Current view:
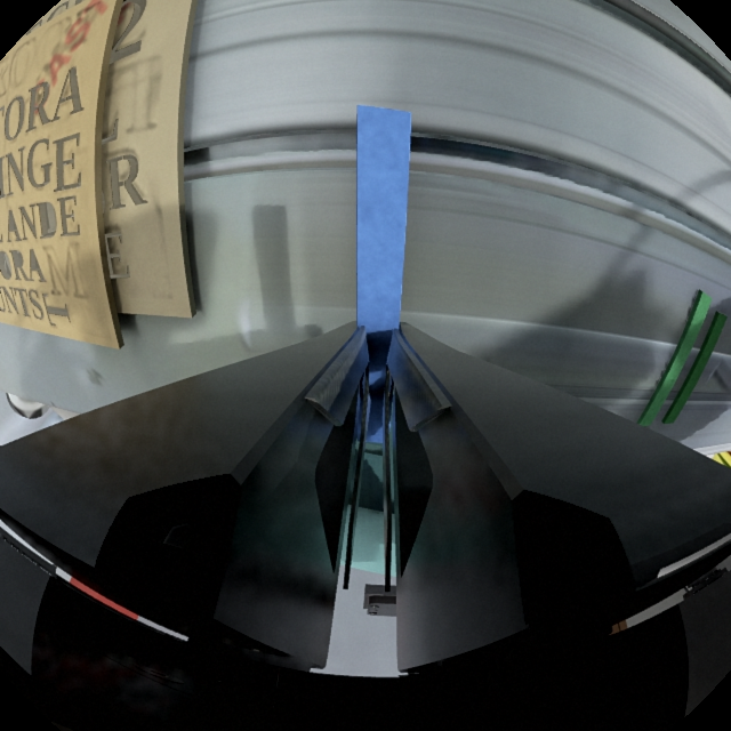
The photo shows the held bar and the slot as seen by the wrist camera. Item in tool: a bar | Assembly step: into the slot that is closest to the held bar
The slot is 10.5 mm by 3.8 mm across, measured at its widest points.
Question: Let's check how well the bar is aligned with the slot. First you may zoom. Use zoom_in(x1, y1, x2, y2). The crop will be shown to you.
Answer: zoom_in(290, 360, 410, 480)
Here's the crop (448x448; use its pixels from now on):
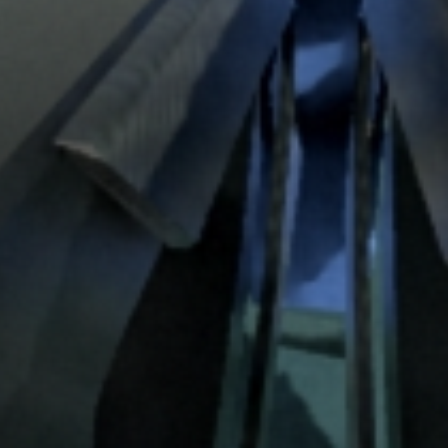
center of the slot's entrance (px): (302, 333)
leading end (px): (310, 296)
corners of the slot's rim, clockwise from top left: (245, 304), (369, 328), (361, 362), (233, 337)
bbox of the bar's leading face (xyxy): [251, 280, 367, 312]
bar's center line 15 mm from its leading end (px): (317, 159)
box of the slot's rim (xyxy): [233, 304, 369, 362]
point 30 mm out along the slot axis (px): (322, 30)
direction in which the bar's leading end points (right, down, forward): [-0.02, 0.82, 0.57]
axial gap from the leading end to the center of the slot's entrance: 2.0 mm
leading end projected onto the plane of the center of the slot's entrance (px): (308, 313)

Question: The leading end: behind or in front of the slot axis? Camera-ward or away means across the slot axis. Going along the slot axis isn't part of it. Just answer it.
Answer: behind

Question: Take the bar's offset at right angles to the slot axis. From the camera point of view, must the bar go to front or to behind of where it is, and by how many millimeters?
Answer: To front, 2.3 mm

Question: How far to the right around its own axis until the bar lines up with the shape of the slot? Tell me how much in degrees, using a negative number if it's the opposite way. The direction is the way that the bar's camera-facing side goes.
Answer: -11

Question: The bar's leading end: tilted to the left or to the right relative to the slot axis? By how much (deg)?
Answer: right, 1°
